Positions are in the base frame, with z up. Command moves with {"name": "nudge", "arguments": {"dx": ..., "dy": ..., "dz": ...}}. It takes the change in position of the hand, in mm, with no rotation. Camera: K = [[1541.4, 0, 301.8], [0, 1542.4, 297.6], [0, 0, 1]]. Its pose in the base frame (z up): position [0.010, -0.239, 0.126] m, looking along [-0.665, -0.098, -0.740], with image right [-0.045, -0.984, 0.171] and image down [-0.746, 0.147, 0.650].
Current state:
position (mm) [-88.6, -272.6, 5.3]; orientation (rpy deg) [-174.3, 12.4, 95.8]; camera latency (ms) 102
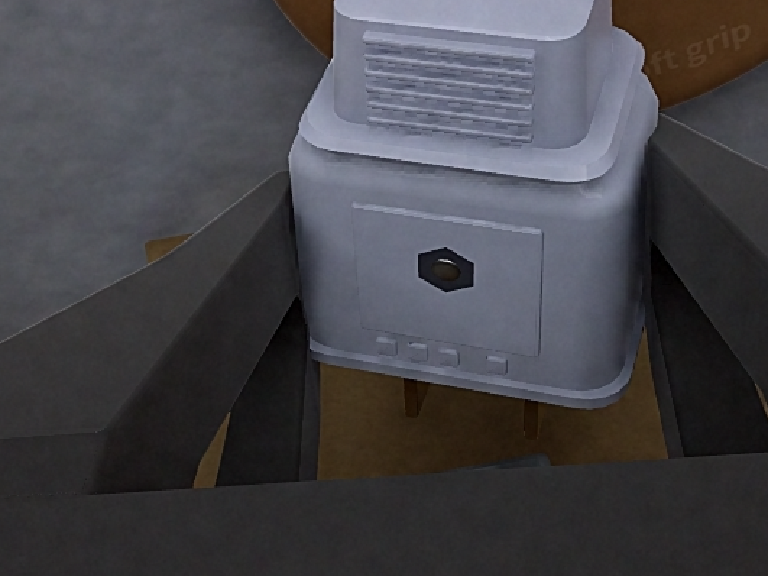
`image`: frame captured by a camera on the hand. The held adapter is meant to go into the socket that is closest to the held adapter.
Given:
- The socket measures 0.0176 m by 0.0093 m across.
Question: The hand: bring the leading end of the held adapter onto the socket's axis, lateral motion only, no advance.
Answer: {"name": "nudge", "arguments": {"dx": 0.0, "dy": 1.0, "dz": 3.0}}
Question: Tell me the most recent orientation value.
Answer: [-174.3, 12.4, 95.8]
